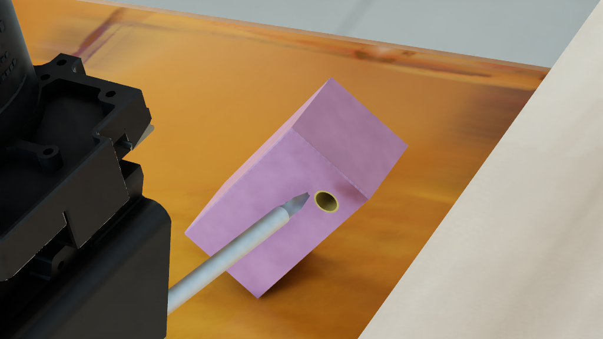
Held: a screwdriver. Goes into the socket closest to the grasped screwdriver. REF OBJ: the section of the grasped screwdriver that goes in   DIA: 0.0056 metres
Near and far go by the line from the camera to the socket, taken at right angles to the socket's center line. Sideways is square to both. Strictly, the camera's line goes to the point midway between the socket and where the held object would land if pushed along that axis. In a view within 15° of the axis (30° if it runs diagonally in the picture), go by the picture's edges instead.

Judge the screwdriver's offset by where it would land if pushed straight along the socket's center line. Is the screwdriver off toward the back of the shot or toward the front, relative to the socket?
Toward the front
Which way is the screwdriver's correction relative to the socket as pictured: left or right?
Right
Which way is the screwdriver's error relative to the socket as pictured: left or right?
Left
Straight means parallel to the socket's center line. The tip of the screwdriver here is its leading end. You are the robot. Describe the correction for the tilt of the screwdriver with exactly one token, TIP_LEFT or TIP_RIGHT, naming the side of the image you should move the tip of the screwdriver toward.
TIP_LEFT
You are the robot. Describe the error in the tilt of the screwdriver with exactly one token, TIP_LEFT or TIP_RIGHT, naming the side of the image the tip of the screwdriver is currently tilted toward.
TIP_RIGHT
